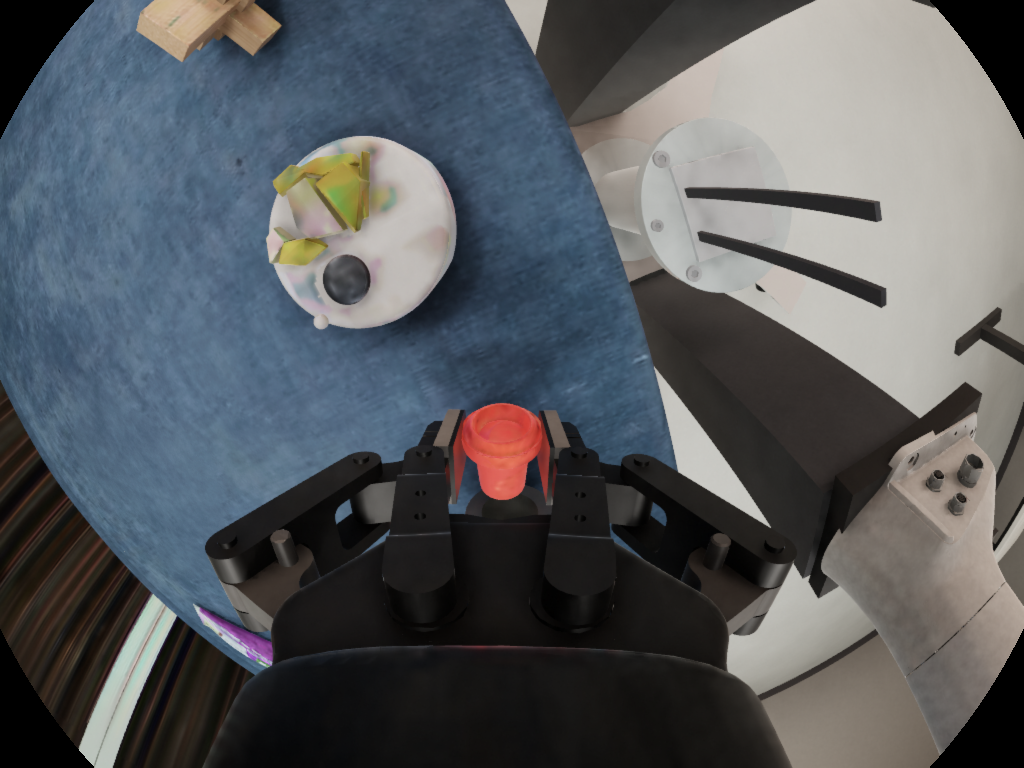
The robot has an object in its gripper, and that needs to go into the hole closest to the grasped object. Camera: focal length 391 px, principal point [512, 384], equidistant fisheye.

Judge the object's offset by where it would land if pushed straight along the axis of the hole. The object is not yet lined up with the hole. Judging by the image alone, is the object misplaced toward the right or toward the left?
Toward the left
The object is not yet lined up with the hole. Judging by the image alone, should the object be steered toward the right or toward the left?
Toward the right
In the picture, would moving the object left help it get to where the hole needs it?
No
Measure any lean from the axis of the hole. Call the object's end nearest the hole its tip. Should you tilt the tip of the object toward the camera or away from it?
toward
